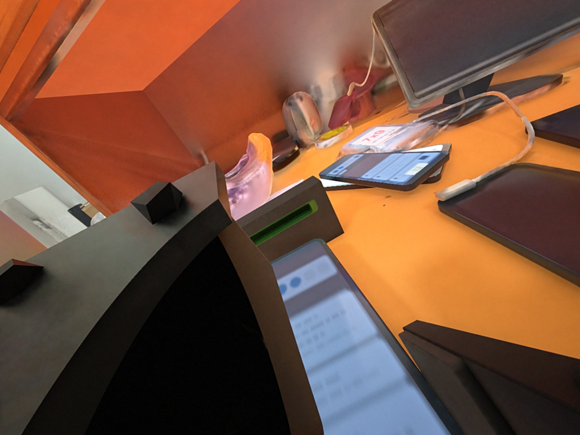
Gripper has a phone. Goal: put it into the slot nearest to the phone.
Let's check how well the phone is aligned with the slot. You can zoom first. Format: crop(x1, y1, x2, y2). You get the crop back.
crop(130, 125, 440, 435)
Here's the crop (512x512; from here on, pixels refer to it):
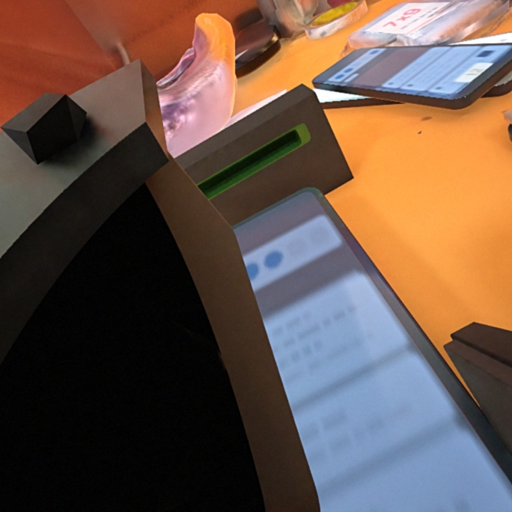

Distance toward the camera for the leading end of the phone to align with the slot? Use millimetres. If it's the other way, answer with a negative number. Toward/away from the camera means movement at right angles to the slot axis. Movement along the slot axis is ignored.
15.6

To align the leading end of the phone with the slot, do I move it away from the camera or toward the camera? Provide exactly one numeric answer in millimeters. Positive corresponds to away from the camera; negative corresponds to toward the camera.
-15.6

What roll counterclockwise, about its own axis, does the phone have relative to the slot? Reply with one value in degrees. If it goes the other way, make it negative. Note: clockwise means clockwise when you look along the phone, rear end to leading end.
-2

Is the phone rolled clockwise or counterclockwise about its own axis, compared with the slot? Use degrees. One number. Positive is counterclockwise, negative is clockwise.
-2

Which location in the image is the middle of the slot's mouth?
[246, 166]

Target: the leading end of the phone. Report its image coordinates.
[259, 217]

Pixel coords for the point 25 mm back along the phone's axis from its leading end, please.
[270, 249]

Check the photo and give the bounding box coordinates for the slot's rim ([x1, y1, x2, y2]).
[189, 128, 303, 203]

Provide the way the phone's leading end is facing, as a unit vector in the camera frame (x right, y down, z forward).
[-0.21, -0.40, 0.89]

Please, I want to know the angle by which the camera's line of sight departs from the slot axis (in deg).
28°

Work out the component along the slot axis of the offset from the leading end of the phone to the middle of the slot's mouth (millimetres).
28.6 mm

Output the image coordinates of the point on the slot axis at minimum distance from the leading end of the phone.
[256, 191]

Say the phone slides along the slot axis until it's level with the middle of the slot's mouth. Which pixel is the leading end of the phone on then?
[249, 190]
